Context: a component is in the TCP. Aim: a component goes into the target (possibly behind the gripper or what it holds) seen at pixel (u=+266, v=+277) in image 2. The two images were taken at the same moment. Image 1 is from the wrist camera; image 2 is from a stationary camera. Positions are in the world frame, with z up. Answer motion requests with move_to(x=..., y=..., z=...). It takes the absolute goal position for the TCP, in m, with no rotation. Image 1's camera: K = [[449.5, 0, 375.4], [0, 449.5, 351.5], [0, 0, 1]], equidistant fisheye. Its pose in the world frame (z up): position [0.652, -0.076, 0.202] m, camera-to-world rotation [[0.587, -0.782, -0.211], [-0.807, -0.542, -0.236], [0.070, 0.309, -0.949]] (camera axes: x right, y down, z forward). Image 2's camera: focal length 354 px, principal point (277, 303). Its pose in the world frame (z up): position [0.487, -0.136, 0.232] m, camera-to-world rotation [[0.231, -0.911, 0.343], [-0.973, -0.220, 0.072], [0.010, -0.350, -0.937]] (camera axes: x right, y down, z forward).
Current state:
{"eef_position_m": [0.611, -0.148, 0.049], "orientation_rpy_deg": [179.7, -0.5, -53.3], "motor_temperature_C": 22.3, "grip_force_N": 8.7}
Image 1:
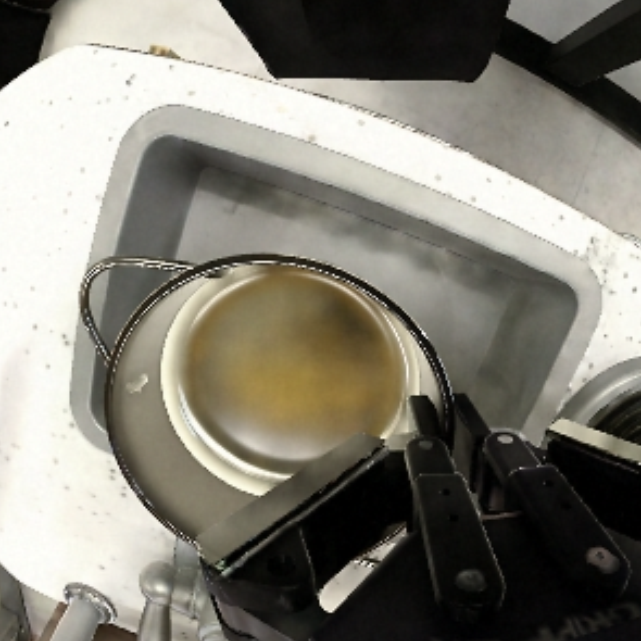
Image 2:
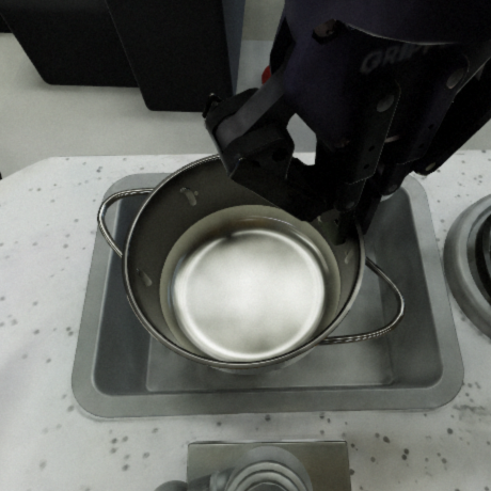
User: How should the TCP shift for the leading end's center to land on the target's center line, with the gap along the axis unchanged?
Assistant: move_to(x=0.624, y=-0.155, z=0.049)
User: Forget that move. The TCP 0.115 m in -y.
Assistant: move_to(x=0.611, y=-0.263, z=0.049)
